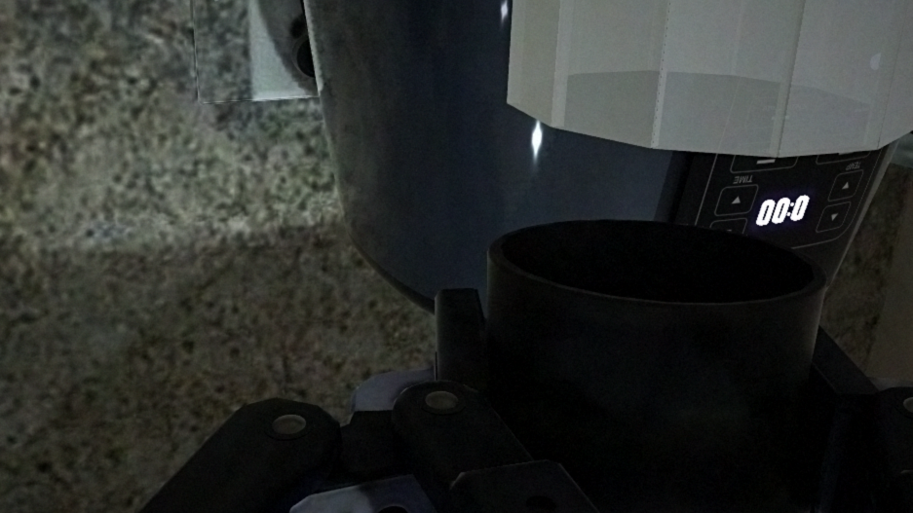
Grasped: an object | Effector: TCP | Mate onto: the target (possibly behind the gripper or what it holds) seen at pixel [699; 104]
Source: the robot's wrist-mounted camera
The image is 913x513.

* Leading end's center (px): (652, 254)
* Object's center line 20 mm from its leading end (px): (640, 384)
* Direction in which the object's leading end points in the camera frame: [0.02, -0.96, -0.29]
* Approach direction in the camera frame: [0.02, -0.92, -0.39]
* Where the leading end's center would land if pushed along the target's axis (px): (676, 63)
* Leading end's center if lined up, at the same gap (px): (668, 330)

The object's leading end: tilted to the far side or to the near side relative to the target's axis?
Far side

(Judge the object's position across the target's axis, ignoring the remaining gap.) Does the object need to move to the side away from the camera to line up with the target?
No
